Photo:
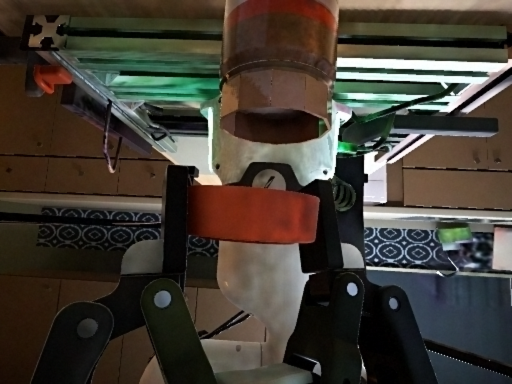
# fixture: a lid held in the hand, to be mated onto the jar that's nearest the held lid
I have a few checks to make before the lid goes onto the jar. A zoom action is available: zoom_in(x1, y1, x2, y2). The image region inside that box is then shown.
zoom_in(120, 50, 370, 300)
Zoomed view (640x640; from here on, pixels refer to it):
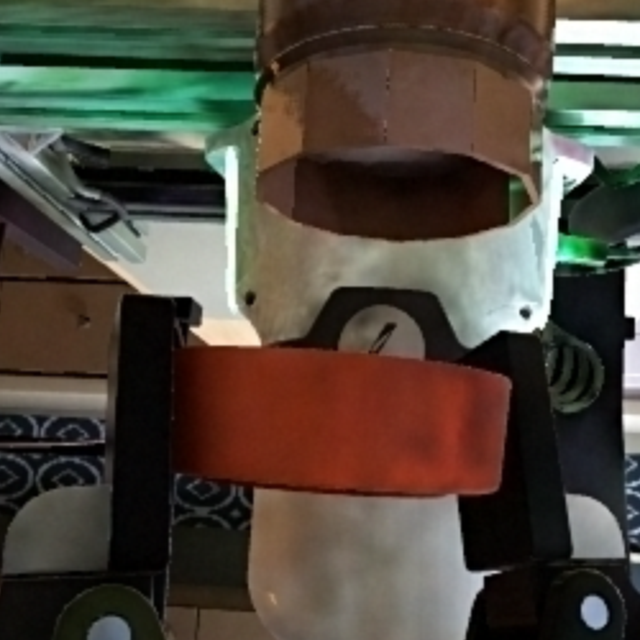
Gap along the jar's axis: 31.5 mm
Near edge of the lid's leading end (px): (324, 349)
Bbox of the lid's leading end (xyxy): [151, 345, 511, 388]
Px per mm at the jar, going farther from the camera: 1.9
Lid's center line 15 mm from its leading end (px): (324, 464)
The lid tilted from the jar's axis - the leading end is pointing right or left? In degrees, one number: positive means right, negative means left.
1
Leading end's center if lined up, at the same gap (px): (385, 378)
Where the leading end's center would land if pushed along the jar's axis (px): (342, 182)
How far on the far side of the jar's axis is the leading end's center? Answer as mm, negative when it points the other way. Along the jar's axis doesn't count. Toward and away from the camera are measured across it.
-7.8
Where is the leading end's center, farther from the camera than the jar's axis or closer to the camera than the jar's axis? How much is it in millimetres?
Closer, 7.8 mm
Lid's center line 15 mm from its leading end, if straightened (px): (326, 464)
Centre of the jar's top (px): (394, 201)
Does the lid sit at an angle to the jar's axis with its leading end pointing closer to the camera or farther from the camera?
Closer
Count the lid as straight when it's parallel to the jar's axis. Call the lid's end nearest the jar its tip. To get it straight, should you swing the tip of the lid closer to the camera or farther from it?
farther
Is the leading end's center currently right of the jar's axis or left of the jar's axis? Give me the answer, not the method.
Left
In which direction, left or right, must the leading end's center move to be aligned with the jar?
Right
